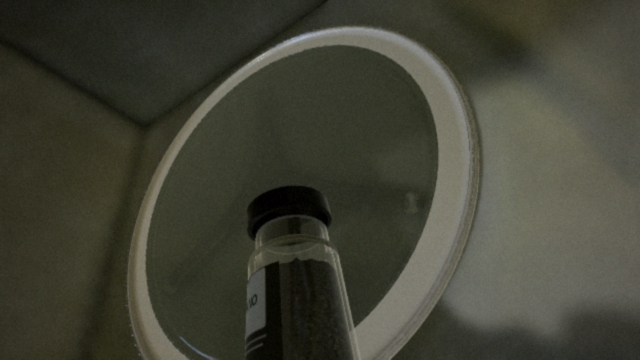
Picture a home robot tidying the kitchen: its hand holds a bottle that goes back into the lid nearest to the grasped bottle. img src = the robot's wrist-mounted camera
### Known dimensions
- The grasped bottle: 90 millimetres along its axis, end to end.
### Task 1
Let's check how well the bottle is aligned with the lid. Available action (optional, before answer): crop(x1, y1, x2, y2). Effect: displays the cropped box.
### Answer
crop(170, 100, 430, 360)
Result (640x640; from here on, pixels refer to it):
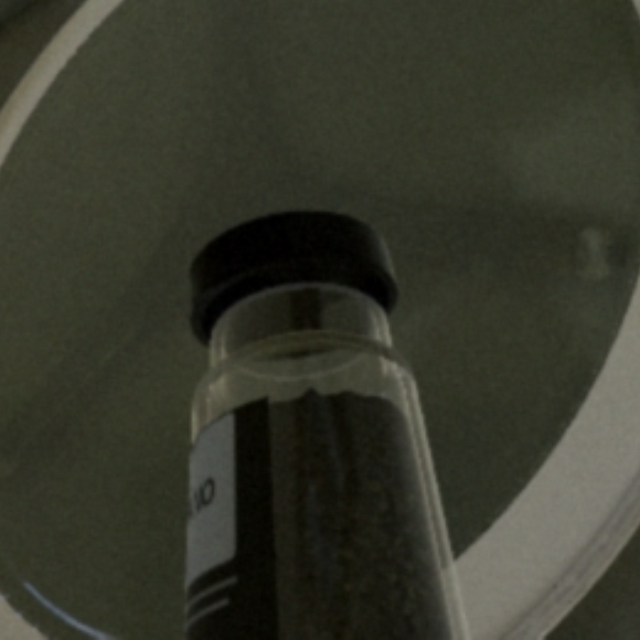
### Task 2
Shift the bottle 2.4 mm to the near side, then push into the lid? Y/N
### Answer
No. Tilt the bottle's rear end 3 degrees right and 6 degrees to the far side, pivoting on its leading end. Then make that move, and guide it straight in.
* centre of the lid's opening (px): [297, 314]
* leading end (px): [300, 335]
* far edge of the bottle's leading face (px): [307, 379]
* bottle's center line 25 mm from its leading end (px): [310, 449]
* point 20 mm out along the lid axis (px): [311, 404]
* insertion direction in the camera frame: [-0.20, -0.77, 0.60]
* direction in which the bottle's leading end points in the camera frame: [-0.15, -0.71, 0.69]
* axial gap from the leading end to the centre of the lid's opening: 3.9 mm
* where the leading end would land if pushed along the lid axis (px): [298, 320]
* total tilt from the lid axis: 7 degrees
